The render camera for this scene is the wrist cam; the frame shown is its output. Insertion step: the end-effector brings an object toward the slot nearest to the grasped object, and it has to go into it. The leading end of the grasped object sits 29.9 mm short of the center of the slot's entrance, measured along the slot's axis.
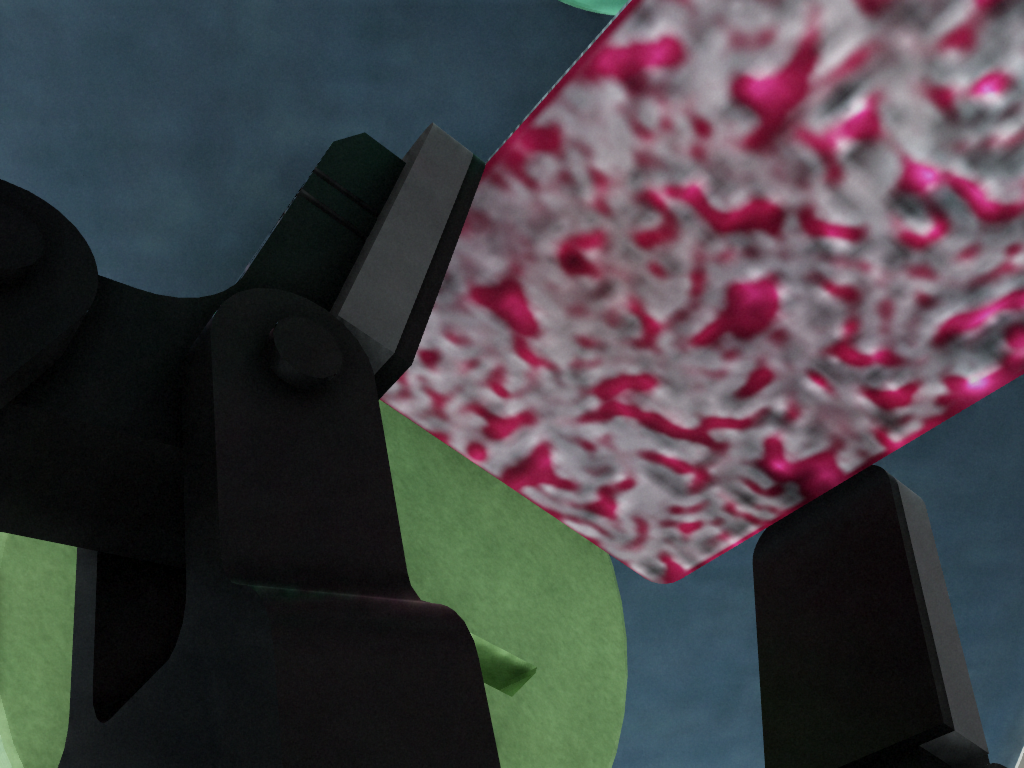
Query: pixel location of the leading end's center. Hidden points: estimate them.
(506, 479)

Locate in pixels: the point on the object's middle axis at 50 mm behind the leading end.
(794, 247)

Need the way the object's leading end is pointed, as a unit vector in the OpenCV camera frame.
[-0.61, 0.55, 0.57]

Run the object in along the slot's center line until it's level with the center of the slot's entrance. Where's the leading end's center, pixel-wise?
(415, 552)

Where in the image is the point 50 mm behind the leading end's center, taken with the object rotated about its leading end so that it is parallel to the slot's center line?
(754, 280)

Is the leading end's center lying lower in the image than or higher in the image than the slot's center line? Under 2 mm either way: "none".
higher

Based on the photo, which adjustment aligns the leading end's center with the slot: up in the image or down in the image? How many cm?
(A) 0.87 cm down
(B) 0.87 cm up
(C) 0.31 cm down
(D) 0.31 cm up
A

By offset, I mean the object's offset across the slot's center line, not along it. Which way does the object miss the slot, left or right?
right

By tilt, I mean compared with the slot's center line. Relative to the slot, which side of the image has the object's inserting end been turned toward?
Left

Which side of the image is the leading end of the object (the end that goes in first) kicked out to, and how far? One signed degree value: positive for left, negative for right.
9°

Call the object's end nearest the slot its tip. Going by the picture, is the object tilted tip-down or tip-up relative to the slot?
tip-down

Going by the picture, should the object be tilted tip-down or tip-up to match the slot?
tip-up

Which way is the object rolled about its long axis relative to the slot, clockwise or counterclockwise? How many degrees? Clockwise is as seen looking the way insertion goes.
0°

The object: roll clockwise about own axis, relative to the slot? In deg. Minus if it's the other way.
0
